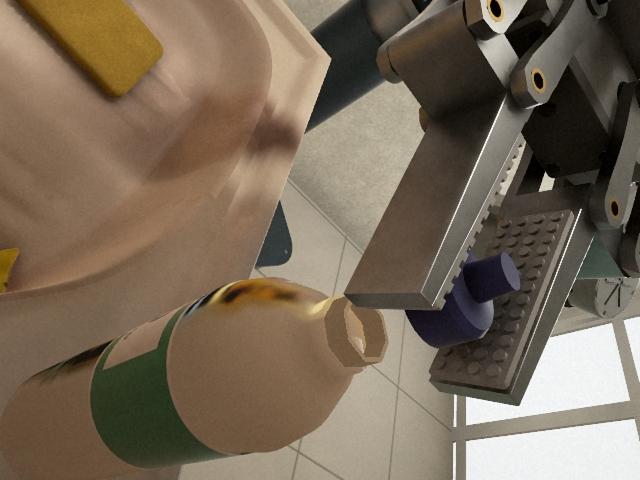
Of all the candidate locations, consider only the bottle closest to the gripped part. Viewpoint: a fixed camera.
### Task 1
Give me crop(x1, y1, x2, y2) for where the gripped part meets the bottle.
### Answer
crop(270, 170, 580, 480)
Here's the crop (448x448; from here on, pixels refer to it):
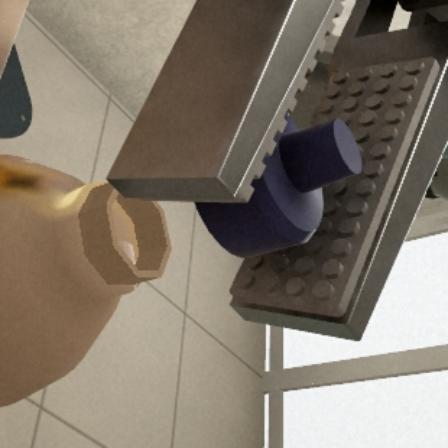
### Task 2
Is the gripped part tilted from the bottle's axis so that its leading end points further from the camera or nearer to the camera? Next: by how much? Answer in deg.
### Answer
1° further
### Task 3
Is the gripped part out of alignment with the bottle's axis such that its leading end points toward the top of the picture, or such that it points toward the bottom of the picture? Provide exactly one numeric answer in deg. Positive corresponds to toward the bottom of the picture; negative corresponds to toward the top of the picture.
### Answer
0
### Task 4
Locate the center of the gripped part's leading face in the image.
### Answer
(226, 186)
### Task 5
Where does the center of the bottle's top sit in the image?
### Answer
(140, 227)
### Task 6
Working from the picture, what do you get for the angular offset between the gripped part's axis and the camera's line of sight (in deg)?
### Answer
63
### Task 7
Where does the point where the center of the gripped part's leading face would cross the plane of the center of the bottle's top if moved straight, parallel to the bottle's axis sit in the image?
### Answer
(137, 215)
